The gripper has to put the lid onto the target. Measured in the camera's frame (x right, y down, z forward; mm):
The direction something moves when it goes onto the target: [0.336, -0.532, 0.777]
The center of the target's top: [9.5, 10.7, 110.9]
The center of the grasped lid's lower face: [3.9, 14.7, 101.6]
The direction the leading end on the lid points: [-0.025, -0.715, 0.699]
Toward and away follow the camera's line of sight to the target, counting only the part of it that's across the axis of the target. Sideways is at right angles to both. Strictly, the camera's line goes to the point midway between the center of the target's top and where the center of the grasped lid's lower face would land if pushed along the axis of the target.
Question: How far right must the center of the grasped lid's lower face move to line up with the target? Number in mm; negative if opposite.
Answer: 2.5

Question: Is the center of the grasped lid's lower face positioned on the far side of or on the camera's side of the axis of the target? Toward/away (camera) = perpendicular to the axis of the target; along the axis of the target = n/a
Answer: Camera's side

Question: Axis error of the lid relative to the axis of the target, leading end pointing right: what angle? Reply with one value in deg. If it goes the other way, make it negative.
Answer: -23

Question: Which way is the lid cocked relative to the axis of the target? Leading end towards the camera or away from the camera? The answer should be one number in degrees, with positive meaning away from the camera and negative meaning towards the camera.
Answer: -5
